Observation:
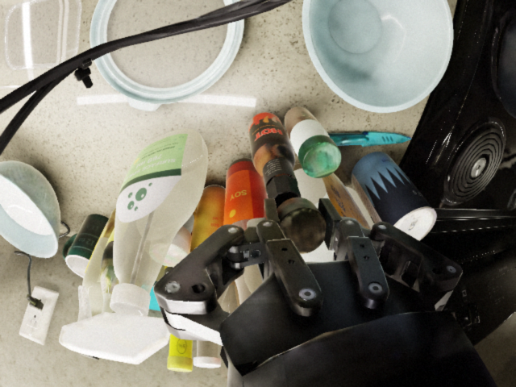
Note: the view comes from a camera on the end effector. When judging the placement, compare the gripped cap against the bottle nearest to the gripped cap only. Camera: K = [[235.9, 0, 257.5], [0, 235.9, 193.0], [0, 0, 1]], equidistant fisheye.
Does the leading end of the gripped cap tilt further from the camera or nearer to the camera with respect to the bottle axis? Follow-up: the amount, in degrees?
Further, 25°

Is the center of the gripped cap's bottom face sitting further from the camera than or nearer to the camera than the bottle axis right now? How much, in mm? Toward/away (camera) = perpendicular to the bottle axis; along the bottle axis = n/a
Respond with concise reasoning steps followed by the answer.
Leading end at [296, 218], bottle at [286, 203]
Gap along the axis ≈ 25.1 mm
Pushed straight on, it lands at [290, 196]
Its miss has a component of 5.1 px nearer to the camera
Scale that way ≈ 0.87 px/mm
Offset = 5.1 / 0.87 = 5.9 mm
=> Nearer, 5.9 mm

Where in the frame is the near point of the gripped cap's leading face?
[290, 198]

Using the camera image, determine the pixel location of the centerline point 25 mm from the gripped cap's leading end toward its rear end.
[302, 233]

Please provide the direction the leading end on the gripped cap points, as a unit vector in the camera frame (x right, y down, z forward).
[-0.01, -0.26, 0.96]

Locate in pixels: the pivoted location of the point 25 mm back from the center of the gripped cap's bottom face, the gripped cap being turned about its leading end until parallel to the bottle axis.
[303, 245]
